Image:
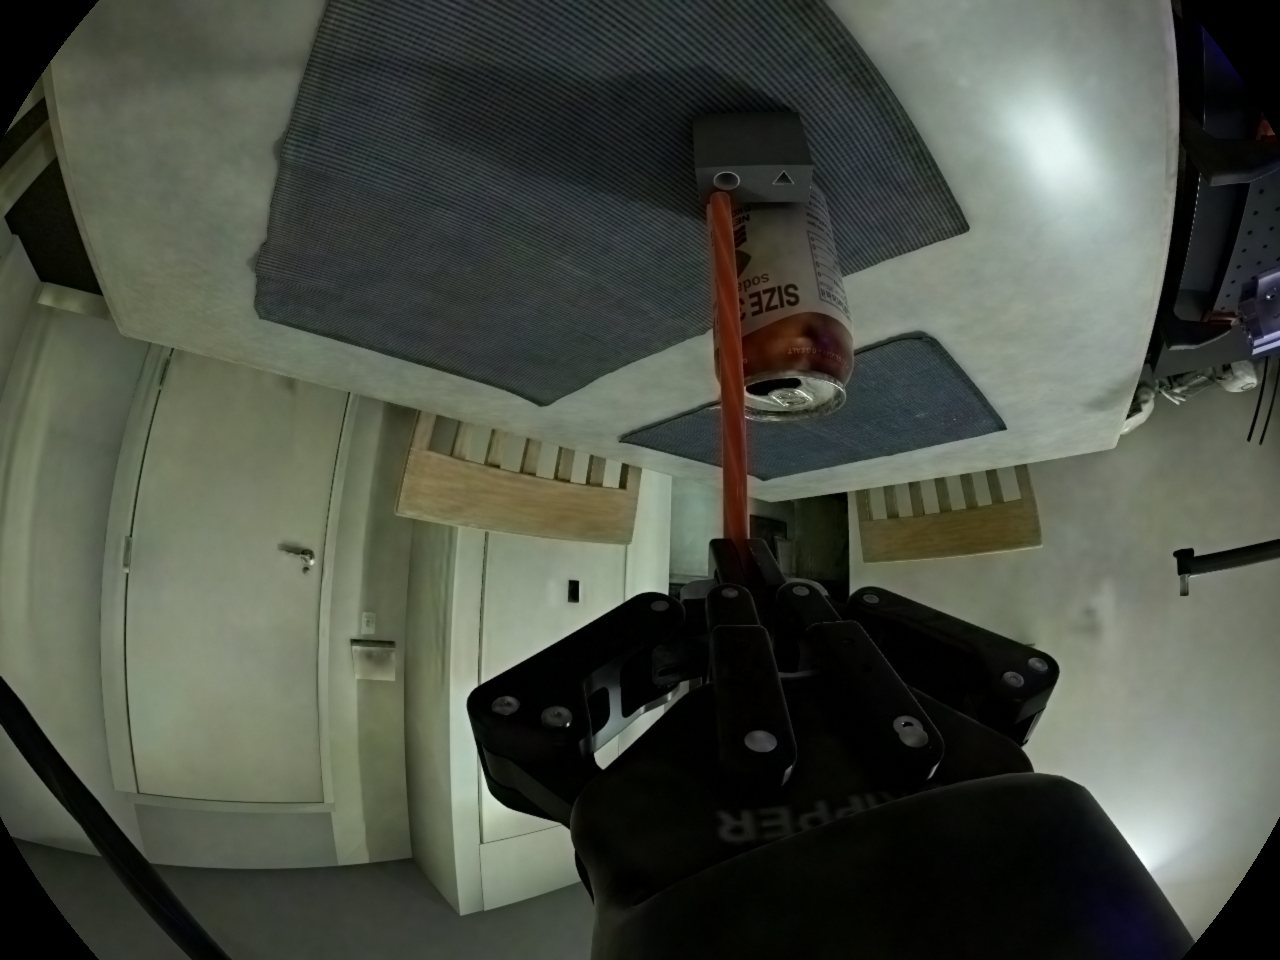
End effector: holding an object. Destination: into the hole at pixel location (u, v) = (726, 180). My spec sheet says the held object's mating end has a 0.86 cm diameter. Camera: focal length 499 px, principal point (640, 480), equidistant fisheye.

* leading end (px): (719, 197)
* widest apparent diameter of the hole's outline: 24 px
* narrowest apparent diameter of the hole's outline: 16 px
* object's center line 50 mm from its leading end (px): (727, 292)
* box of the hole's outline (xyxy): [714, 172, 738, 189]
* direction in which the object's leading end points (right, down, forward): [0.01, -0.99, 0.15]
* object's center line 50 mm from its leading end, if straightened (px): (725, 286)
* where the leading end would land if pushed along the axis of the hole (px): (719, 194)

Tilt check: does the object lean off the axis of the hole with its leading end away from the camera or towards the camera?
towards

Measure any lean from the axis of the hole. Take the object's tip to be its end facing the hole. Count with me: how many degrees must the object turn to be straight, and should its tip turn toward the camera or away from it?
5 degrees, away from the camera.

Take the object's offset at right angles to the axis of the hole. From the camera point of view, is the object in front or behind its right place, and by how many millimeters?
Behind, 8 mm

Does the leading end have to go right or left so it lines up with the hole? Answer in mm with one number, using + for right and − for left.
+4

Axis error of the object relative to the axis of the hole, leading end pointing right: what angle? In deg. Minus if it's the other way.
0
